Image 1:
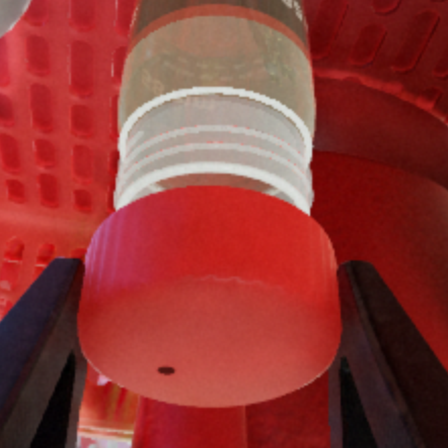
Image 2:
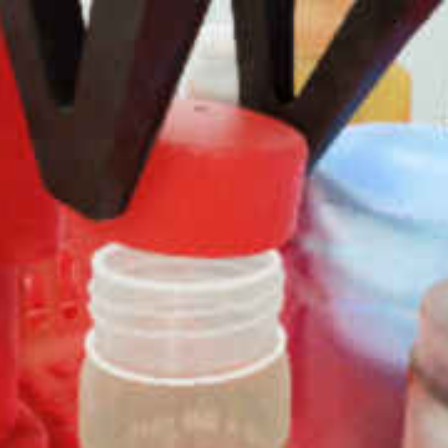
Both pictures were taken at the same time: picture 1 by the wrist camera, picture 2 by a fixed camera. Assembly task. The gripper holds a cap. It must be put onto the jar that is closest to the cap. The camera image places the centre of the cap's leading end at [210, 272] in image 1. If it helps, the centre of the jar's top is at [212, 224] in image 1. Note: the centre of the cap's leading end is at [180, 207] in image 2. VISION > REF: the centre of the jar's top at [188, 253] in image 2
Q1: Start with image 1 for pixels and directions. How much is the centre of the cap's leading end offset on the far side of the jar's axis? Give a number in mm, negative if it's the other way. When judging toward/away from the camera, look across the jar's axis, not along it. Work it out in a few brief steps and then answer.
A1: Image 1: leading end at [210, 272], jar at [212, 224]
Image 2: leading end at [180, 207], jar at [188, 253]
Let g be the gap along the axis, d the offset away from image 1's camera, and s the offset to the right in image 1
s ≈ 0.0 mm
In image 1 it looks 8.4 mm out along the axis: 0.86 g + 0.51 d = 8.4
In image 2 it looks -1.5 mm across the axis (right is positive): -0.67 d - 0.74 s = -1.5
Solving: g = 8.4 mm, d = 2.2 mm
=> 2.2

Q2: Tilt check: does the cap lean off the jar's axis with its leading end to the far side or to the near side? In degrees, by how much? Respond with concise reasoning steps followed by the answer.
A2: If it were straight, the cap would be seen about 63° from end-on
It's seen about 52° from end-on
Its rear end leans 63 - 52 = 11° to the near side, so its leading end points to the far side
=> far side, 11°
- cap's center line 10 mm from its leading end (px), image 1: [209, 319]
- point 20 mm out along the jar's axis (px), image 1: [209, 329]
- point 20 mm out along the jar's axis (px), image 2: [189, 145]
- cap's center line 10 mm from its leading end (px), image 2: [188, 155]
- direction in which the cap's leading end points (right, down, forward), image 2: [-0.18, 0.93, 0.31]
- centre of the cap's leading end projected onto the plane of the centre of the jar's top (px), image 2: [180, 251]
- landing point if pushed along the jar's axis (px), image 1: [212, 231]

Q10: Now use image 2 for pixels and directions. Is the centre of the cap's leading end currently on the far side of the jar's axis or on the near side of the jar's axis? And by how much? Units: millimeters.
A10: far side, 1.8 mm

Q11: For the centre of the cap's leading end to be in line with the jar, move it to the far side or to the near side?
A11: near side
